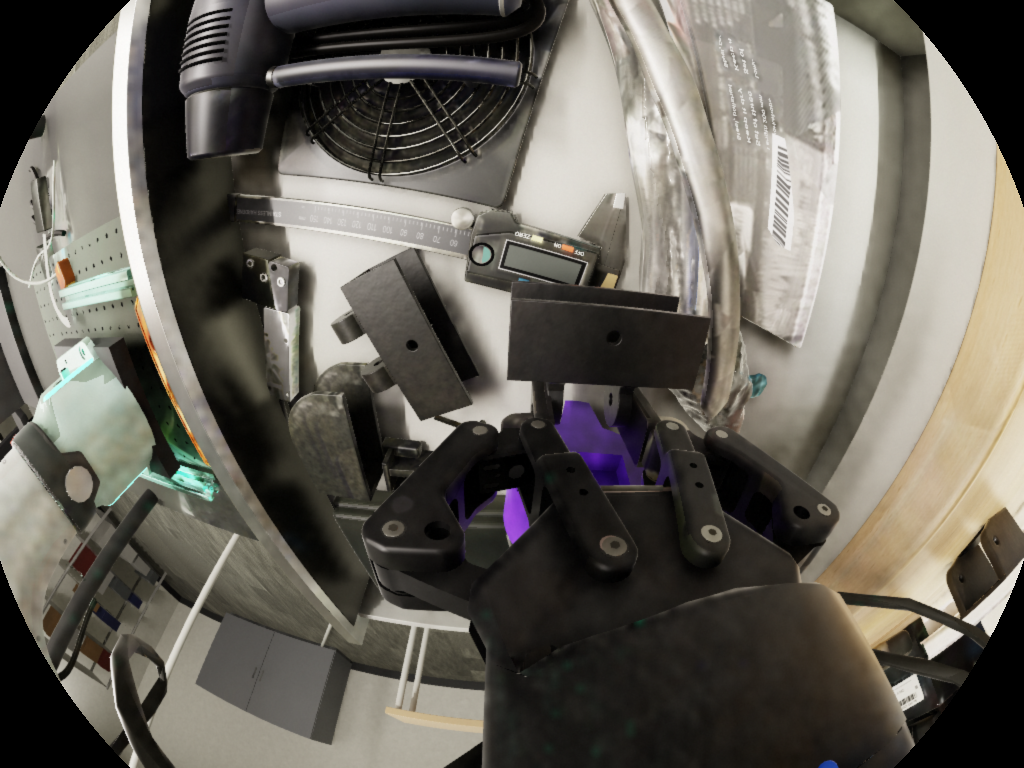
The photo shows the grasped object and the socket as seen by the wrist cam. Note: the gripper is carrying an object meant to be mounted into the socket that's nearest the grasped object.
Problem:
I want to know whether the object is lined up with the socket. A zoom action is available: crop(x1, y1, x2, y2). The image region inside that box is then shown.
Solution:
crop(430, 190, 750, 510)
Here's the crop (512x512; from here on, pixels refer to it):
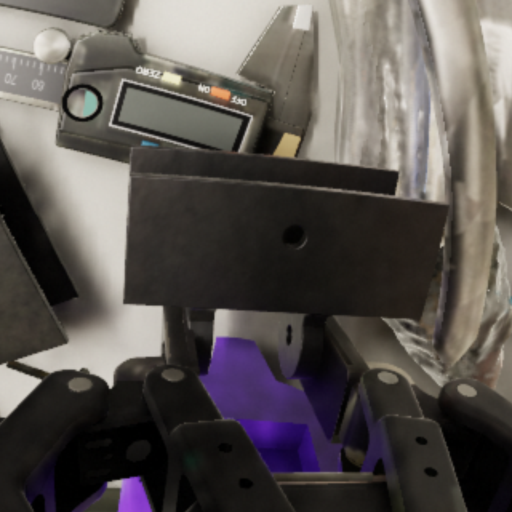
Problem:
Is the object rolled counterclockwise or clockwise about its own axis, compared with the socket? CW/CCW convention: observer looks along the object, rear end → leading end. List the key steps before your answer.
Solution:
Across its leading end, its midline runs from [179, 368] to [302, 372]
Matched to the socket, that would run from [179, 366] to [303, 373]
So it's rolled about 2° counterclockwise
Final answer: counterclockwise
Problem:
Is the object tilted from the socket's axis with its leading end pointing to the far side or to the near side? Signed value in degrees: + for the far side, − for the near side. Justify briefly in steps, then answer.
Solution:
If it were straight, the object would be seen about 55° from end-on
It's seen about 58° from end-on
Its rear end leans 58 - 55 = 3° to the far side, so its leading end points to the near side
Final answer: -3
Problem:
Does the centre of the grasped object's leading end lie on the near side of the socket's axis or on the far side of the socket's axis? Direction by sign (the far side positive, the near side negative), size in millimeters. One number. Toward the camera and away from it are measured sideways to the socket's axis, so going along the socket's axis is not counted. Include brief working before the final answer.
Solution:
Leading end at [242, 370], socket at [255, 449]
Gap along the axis ≈ 20.5 mm
Pushed straight in, it lands at [228, 424]
Its miss has a component of 16.7 px to the far side
Scale that way ≈ 2.21 px/mm
Offset = 16.7 / 2.21 = 7.6 mm
Final answer: +7.6
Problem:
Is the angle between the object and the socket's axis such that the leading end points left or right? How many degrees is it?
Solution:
right, 4 degrees
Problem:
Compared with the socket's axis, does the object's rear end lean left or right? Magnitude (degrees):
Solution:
left, 4 degrees
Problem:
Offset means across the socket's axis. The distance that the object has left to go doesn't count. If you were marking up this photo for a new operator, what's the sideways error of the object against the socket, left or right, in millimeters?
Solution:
Left, 9.8 mm
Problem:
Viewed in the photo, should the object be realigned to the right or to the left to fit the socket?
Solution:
Right
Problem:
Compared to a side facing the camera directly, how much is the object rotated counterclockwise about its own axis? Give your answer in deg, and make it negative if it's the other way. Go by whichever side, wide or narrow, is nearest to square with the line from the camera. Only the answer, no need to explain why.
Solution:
+14
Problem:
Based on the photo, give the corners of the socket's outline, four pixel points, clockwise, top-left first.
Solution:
[190, 414], [307, 424], [323, 485], [192, 476]
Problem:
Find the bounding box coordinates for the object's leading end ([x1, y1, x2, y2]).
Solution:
[177, 356, 307, 384]
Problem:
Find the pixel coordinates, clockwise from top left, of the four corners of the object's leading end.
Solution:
[177, 356], [298, 361], [307, 384], [180, 379]
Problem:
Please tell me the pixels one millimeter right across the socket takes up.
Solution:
3.4
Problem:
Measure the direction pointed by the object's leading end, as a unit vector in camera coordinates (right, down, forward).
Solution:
[-0.06, 0.89, 0.45]
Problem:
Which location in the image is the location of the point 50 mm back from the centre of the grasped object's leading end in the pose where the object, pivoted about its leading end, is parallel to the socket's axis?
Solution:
[282, 205]
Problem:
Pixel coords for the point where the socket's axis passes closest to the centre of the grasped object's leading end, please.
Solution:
[272, 395]
